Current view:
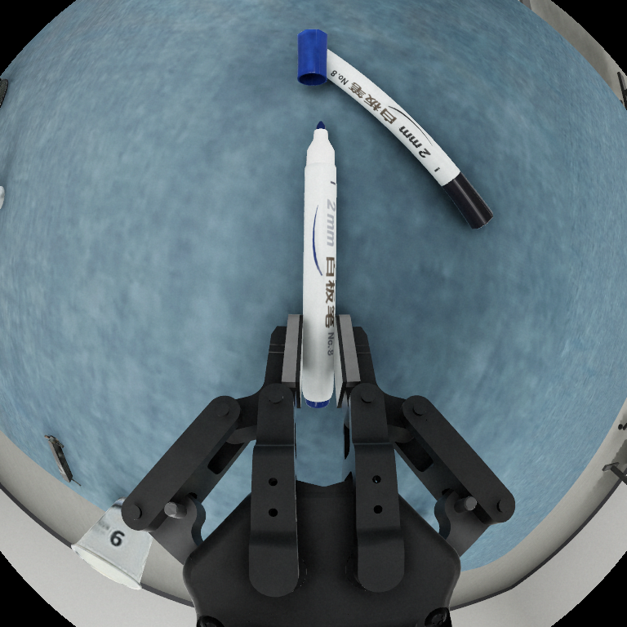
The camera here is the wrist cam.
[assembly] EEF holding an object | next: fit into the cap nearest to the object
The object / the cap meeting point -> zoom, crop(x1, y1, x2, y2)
crop(240, 60, 390, 210)
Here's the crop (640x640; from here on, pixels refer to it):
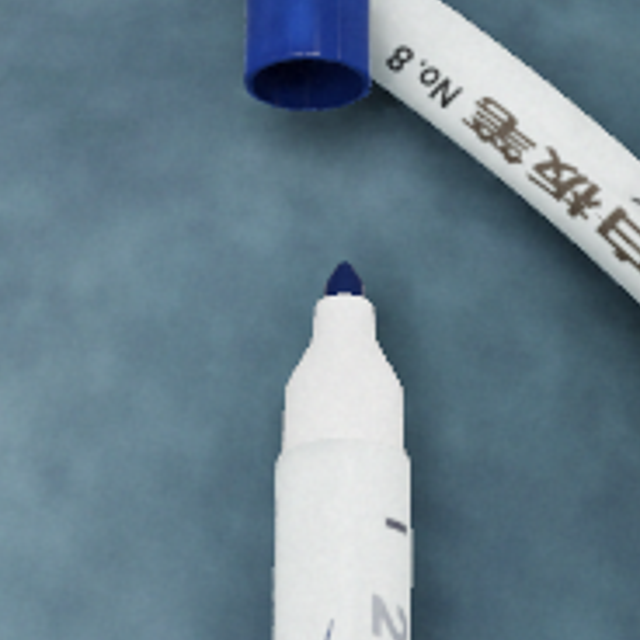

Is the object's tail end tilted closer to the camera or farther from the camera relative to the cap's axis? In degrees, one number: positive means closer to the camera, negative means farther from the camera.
10.0

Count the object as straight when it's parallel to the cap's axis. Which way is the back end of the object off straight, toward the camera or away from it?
Toward the camera, by 10.0°.

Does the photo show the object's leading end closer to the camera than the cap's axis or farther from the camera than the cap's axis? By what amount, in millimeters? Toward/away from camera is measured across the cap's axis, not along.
Farther, 2 mm
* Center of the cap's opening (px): (307, 85)
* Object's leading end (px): (344, 265)
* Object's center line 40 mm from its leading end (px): (342, 581)
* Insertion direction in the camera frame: [0.01, -0.94, -0.33]

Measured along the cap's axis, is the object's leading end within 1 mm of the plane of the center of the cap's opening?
No
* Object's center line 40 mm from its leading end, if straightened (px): (343, 591)
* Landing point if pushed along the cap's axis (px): (344, 93)
